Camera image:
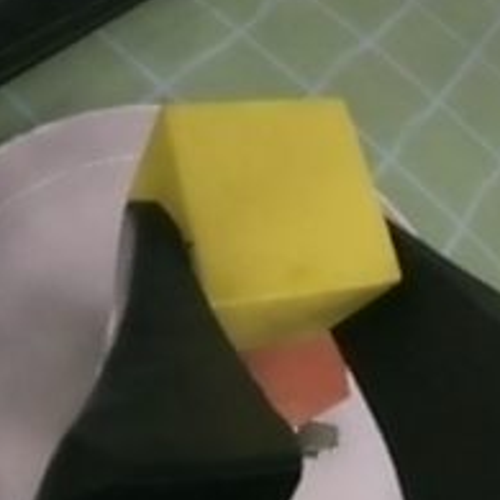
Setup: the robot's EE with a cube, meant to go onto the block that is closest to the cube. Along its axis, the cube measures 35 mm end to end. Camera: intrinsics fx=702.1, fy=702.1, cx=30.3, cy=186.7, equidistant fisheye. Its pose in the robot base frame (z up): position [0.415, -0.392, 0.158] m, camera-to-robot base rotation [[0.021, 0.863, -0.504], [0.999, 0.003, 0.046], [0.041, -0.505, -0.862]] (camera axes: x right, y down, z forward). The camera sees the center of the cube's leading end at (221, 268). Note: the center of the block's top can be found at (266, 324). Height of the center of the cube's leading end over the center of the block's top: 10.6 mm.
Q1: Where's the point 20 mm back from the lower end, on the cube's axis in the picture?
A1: (254, 227)
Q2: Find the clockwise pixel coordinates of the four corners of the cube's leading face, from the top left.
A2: (124, 197), (277, 185), (316, 338), (153, 363)
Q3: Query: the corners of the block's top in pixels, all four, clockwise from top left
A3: (177, 250), (325, 247), (354, 397), (194, 411)
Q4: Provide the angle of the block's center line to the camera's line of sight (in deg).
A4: 28
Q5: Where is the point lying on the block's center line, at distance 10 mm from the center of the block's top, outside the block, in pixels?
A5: (283, 307)
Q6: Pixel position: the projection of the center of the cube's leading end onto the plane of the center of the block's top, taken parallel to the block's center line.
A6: (207, 288)
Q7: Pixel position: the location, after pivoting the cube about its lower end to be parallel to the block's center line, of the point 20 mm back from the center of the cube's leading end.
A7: (252, 221)
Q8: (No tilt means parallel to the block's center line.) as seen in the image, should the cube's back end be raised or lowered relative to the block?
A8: it should be raised.
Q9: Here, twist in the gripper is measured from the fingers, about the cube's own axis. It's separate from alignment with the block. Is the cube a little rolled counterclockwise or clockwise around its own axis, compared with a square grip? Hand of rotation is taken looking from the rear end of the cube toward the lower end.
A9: counterclockwise
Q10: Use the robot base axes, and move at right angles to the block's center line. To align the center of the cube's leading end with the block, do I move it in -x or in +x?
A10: +x
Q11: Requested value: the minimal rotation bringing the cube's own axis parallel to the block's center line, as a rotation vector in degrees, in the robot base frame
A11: [0, -3, 0]
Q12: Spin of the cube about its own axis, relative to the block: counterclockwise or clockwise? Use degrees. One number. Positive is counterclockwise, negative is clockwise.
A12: 5
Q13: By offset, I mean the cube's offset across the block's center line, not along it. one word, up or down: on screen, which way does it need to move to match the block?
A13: down
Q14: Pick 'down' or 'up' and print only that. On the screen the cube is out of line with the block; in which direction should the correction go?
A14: down
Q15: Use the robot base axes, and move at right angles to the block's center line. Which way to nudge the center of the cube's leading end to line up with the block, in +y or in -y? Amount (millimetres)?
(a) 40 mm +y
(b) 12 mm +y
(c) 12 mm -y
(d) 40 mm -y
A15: b
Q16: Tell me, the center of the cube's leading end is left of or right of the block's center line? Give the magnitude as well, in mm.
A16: 12 mm left
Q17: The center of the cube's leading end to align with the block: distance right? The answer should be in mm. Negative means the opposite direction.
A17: 12
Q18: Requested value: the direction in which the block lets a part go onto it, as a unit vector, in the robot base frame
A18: [0.00, 0.00, -1.00]
